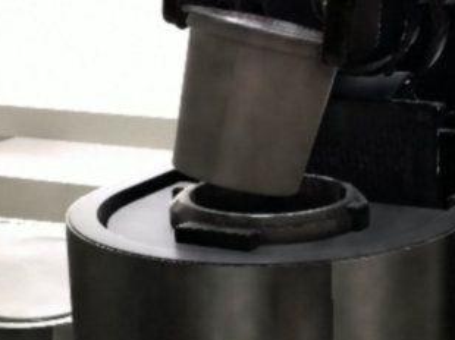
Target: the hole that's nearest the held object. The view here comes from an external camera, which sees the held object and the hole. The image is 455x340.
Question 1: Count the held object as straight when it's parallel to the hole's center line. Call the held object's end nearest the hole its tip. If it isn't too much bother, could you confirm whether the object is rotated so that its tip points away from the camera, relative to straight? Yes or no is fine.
No

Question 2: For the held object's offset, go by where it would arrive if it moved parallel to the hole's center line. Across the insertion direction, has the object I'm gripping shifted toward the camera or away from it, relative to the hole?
It has shifted toward the camera.

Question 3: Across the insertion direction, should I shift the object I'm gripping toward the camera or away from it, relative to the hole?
I should shift it away from the camera.
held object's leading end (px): (234, 178)
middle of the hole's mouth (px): (267, 193)
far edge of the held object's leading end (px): (234, 167)
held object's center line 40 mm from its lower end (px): (265, 41)
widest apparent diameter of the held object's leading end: 129 px
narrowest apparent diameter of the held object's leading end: 23 px
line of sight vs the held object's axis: 80 degrees
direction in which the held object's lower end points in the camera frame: [-0.22, 0.95, 0.24]
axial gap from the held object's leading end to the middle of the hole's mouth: 5.7 mm
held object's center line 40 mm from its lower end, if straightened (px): (230, 39)
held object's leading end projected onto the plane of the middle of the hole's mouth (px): (235, 197)
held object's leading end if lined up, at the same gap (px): (267, 174)
